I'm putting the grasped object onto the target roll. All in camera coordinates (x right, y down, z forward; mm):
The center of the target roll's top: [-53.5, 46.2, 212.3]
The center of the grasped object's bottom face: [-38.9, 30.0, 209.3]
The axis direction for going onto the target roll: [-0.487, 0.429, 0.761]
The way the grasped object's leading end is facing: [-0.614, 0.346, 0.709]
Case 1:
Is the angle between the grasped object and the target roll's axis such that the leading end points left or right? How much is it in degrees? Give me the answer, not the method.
9° left
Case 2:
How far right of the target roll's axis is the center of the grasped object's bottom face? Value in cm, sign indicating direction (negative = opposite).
0.8
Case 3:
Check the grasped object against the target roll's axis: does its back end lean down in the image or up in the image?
Down
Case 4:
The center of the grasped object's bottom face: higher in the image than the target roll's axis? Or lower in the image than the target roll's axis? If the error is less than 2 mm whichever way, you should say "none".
Higher
